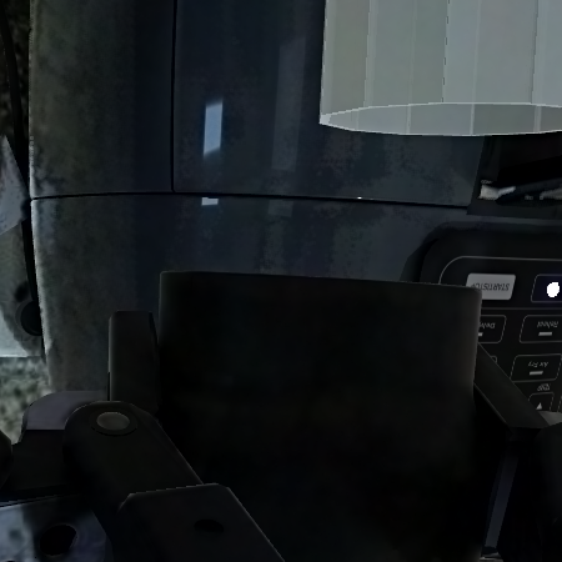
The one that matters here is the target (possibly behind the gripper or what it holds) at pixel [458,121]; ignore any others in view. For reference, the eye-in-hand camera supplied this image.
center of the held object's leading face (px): (316, 278)
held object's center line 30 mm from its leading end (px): (305, 477)
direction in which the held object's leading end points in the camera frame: [0.05, -1.00, -0.01]
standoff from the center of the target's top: 24.4 mm
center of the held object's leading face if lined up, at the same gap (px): (448, 283)
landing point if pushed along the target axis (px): (324, 115)
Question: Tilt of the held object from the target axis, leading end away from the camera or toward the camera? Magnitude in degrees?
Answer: away, 3°
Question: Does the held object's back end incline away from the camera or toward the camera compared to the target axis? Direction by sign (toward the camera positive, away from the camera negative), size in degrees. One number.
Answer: +3
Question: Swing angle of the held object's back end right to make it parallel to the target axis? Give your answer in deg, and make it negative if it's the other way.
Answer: 0
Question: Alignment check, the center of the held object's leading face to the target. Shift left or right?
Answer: right
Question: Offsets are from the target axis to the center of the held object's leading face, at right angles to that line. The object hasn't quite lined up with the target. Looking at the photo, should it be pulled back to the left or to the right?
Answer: It should be pulled back to the right.
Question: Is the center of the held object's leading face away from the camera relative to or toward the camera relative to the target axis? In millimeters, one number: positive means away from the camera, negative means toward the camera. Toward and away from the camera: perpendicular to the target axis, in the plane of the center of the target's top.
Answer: -6.9
